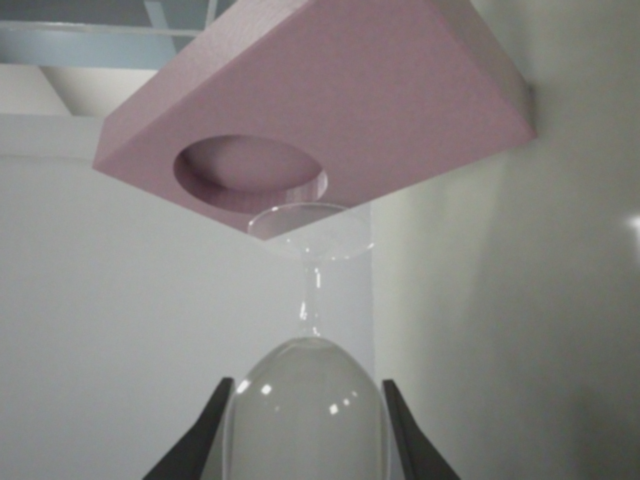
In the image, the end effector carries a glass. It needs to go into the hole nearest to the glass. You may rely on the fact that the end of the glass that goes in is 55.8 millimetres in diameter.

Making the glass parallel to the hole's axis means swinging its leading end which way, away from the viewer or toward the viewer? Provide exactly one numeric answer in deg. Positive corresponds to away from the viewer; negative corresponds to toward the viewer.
-1

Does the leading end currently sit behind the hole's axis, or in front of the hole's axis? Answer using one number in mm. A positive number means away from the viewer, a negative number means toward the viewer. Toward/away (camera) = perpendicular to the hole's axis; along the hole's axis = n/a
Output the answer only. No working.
32

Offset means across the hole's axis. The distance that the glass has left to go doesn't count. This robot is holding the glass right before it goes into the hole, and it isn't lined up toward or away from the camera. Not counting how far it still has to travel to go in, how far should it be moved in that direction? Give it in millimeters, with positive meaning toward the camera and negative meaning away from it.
+32 mm

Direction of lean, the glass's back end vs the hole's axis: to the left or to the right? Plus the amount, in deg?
0 degrees

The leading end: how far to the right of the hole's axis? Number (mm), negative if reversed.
26
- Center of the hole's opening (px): (251, 180)
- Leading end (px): (312, 233)
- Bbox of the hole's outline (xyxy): [173, 134, 326, 214]
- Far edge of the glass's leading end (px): (308, 258)
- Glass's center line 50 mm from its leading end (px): (310, 348)
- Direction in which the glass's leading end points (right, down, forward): [0.01, -0.91, 0.42]
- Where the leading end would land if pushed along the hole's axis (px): (313, 221)
